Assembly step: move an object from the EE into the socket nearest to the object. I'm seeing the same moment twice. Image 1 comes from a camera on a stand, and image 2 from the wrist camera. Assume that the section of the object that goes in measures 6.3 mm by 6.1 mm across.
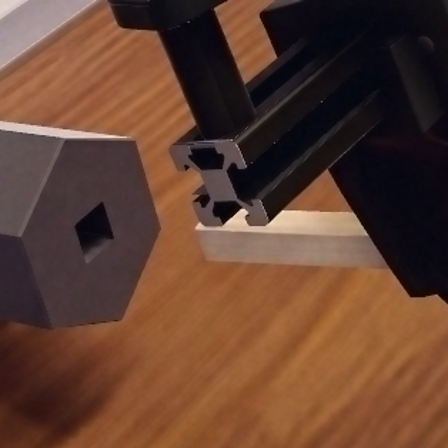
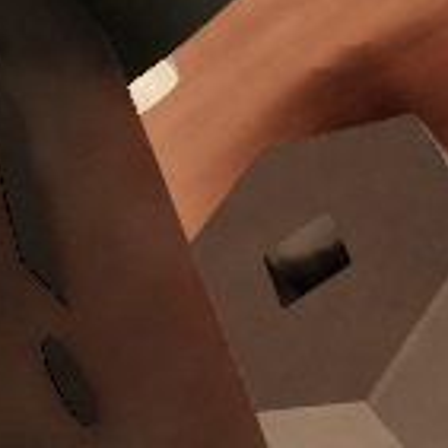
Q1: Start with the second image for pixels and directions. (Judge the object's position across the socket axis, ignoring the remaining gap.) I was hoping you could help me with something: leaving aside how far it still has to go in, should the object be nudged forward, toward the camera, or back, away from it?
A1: back

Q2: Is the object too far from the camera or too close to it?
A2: Too close to the camera, by 3.6 mm.

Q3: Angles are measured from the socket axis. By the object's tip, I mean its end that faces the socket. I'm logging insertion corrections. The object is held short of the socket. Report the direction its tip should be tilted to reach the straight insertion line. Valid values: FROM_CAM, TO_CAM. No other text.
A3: TO_CAM
